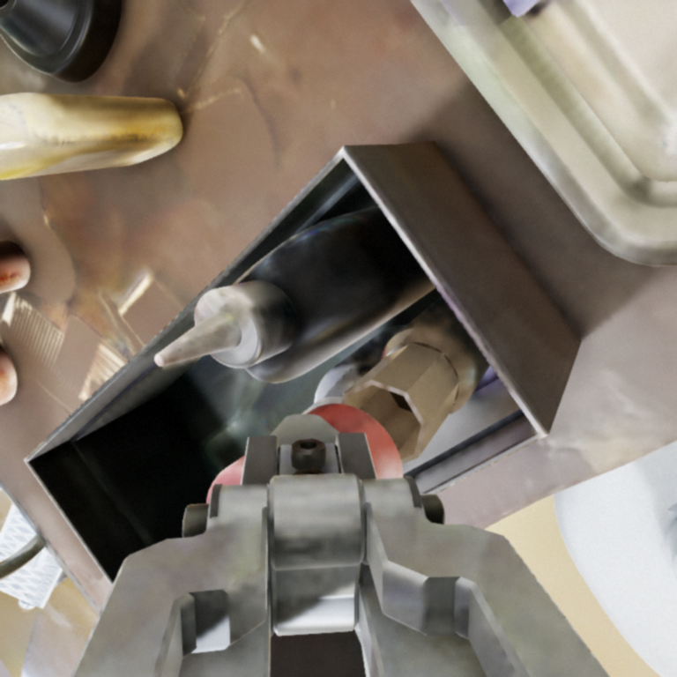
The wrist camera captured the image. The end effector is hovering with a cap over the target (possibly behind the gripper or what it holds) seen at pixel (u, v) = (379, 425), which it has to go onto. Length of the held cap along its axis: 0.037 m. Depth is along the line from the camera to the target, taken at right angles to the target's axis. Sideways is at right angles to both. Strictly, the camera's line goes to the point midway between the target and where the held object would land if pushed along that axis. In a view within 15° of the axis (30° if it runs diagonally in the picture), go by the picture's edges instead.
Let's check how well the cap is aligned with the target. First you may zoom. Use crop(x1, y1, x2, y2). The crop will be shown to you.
crop(260, 310, 480, 530)
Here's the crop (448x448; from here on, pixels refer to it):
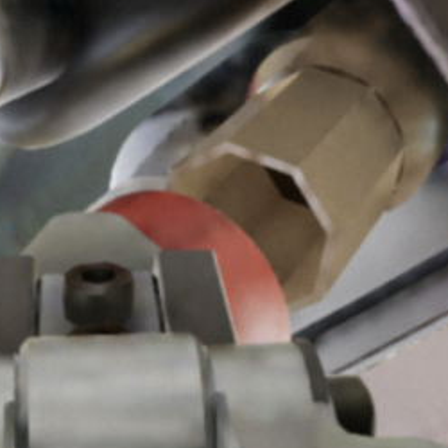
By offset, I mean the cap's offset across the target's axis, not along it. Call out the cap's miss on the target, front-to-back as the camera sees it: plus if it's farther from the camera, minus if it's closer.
+4 mm
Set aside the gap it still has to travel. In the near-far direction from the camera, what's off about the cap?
It's too far from the camera.
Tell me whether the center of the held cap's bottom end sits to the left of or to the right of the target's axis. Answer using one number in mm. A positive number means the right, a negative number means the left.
0
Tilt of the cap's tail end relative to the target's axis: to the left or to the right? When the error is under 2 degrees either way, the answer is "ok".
left
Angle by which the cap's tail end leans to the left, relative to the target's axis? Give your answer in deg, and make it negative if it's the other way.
5
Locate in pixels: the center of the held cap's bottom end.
[177, 308]
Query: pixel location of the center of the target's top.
[243, 234]
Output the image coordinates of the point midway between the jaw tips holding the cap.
[74, 356]
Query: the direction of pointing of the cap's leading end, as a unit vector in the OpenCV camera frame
[0.50, -0.23, 0.84]
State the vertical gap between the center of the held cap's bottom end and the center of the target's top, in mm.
17
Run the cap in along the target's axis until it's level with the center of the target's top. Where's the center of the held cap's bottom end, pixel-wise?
[228, 250]
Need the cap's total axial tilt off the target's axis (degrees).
5
